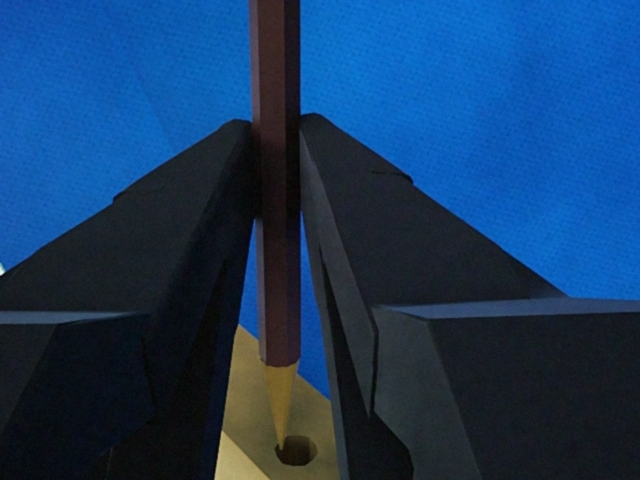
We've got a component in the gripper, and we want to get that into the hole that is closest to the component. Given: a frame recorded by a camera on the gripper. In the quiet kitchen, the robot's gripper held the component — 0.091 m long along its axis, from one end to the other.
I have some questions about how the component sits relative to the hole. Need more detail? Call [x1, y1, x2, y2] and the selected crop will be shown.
[180, 290, 370, 480]
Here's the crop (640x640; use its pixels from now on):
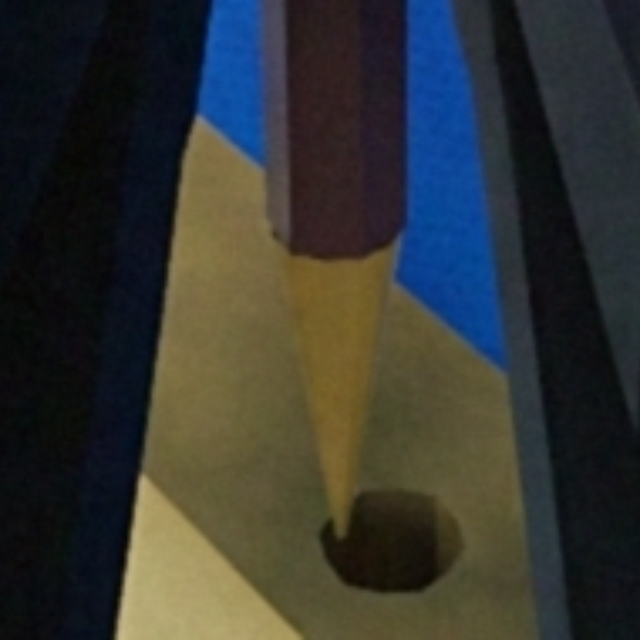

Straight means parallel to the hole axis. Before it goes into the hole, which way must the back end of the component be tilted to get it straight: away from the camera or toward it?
The back end must be tilted 5.0° toward the camera.

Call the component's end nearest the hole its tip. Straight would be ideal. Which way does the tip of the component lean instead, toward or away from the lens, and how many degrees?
Toward the lens, 5.0°

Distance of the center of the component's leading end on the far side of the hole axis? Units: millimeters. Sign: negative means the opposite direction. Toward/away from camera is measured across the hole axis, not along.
-2.3

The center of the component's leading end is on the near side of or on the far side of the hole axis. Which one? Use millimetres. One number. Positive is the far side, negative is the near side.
-2.3

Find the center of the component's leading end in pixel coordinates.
[341, 534]

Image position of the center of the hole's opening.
[391, 540]

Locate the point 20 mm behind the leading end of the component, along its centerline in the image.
[336, 222]

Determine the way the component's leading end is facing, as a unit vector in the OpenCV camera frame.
[-0.01, 0.90, 0.43]

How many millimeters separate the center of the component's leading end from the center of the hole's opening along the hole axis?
2.9 mm

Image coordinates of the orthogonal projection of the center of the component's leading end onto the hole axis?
[391, 502]

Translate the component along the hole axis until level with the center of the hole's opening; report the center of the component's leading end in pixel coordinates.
[342, 572]
